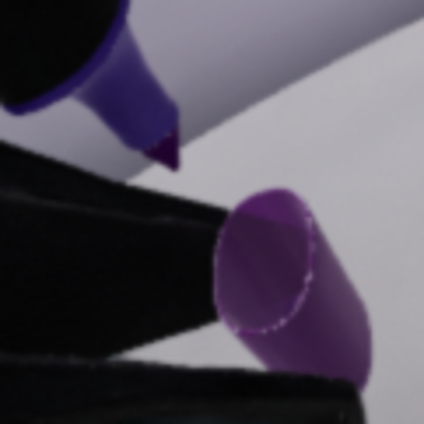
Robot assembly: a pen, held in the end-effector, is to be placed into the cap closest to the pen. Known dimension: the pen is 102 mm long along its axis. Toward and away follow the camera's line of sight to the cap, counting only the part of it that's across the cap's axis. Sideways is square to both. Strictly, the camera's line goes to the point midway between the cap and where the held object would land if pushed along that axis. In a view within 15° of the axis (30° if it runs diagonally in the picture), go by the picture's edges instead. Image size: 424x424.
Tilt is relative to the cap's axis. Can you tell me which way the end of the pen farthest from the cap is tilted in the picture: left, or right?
Left
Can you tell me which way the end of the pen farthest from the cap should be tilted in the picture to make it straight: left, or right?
Right
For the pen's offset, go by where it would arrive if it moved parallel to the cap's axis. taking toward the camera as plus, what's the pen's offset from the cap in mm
+3 mm
